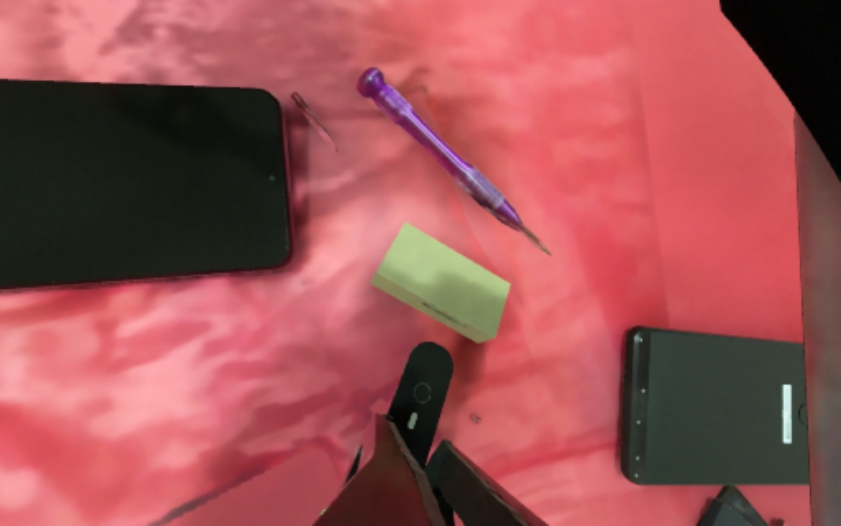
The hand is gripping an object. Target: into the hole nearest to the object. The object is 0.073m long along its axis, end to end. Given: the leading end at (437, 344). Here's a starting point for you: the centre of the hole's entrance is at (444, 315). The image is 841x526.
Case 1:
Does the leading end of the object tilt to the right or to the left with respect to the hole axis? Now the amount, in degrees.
Left, 2.4 degrees

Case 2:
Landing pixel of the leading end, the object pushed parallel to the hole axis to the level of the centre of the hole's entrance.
(446, 321)

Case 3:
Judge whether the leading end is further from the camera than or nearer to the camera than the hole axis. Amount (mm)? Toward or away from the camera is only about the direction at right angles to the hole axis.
Further, 5.1 mm

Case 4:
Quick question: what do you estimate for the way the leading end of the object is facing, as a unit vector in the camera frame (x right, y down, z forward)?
[0.34, -0.81, 0.48]

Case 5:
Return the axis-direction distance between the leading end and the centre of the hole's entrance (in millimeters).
9.5 mm

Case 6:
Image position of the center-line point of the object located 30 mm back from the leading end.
(408, 431)

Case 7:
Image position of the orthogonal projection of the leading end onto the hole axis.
(435, 338)

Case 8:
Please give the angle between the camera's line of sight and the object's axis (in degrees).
74.9 degrees

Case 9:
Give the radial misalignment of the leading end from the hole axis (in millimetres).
5.3 mm
